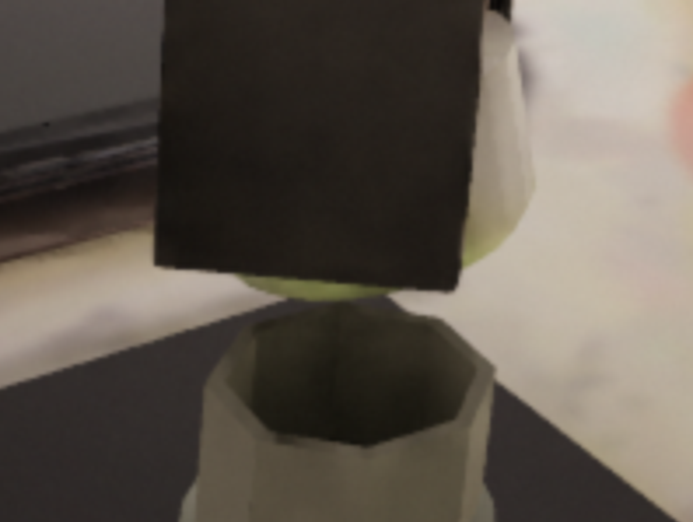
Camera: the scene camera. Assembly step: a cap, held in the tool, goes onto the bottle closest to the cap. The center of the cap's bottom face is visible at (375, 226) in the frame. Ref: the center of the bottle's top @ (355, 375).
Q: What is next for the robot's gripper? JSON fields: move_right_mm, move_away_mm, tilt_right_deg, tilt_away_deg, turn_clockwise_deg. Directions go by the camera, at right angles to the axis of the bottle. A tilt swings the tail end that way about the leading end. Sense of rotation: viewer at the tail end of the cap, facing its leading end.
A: {"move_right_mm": -0.4, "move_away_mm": -14.4, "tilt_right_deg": 12, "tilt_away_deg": -2, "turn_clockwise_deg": 0}

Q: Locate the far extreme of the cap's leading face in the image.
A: (382, 161)

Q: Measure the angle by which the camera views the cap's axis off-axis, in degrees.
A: 65°

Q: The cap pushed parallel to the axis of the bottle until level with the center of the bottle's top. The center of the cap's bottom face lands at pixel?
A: (369, 287)
